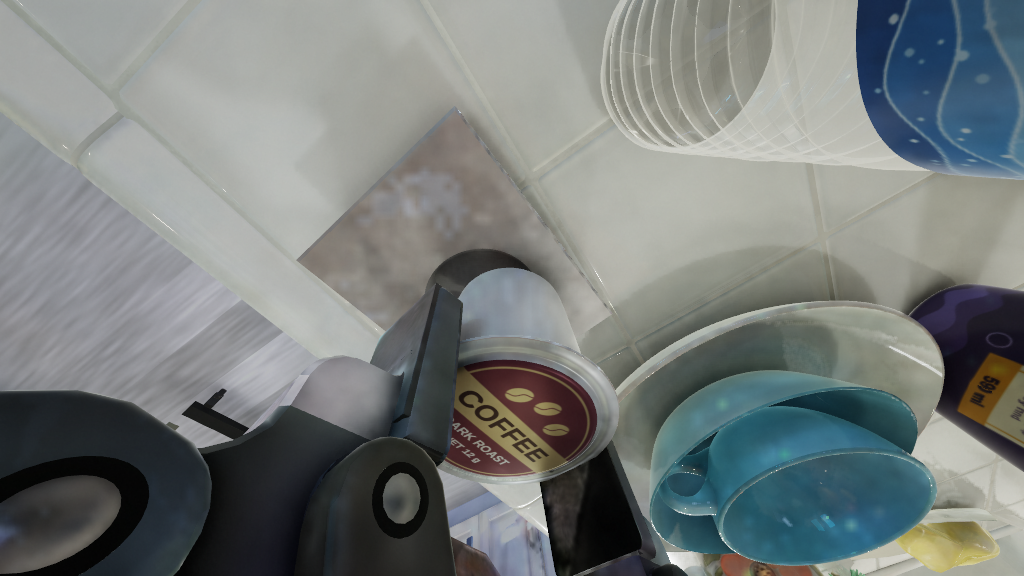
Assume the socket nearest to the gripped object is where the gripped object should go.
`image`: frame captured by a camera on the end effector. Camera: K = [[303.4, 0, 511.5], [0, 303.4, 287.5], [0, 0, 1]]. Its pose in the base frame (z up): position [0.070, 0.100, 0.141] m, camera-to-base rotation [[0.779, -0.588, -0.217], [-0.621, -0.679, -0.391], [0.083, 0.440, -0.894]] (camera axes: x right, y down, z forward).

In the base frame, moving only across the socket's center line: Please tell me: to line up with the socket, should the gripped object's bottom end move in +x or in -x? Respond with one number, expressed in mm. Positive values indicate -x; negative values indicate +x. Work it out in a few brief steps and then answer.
Move right ≈ -9.0 mm, along [0.81, -0.59, 0.00]
Move away from the camera ≈ -3.4 mm, along [-0.59, -0.81, 0.00]
x: -9.0 × 0.81 + -3.4 × -0.59 = -5.3 mm
Final answer: 5.3
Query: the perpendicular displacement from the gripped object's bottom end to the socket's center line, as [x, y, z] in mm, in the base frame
[-5.3, 8.1, 0.0]
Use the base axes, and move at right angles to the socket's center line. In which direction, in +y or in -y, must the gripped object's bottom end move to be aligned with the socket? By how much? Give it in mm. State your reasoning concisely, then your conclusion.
Move right ≈ -9.0 mm, along [0.81, -0.59, 0.00]
Move away from the camera ≈ -3.4 mm, along [-0.59, -0.81, 0.00]
y: -9.0 × -0.59 + -3.4 × -0.81 = 8.1 mm
Final answer: 8.1 mm +y
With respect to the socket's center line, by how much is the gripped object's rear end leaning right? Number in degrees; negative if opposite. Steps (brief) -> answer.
Leading end at (509, 312)
30 mm back along its center line: (508, 375)
If it were straight, that would be at (517, 369)
The difference has a component of 9.9 px left
At about 3.68 px/mm, that's 9.9 / 3.68 = 2.7 mm
Its rear end leans asin(2.7 / 30) = 5° that way, so its leading end points right
Final answer: -5
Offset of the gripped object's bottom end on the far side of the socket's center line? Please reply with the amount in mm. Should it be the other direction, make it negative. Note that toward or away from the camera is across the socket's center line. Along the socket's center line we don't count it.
3.4
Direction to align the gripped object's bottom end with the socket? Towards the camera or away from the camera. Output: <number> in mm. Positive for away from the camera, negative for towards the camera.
-3.4
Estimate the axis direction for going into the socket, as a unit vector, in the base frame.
[0.00, 0.00, -1.00]
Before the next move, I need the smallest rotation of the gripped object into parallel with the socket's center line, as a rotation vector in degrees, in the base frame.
[0, 6, 0]
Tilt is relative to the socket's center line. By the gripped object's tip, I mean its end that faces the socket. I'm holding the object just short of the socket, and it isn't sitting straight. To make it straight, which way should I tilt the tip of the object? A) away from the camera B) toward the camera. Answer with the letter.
A
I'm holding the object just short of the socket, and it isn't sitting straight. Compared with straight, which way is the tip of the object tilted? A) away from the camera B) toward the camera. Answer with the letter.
B
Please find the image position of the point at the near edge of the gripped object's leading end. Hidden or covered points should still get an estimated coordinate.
(506, 265)
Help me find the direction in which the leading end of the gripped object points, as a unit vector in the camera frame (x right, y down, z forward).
[0.00, -0.49, 0.87]
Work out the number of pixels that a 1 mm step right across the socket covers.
2.8
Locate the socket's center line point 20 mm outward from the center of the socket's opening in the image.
(483, 336)
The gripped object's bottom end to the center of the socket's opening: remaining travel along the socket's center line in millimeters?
2.1 mm
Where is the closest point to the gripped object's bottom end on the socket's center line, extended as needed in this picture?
(483, 306)
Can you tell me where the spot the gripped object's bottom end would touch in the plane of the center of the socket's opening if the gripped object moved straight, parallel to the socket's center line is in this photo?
(508, 309)
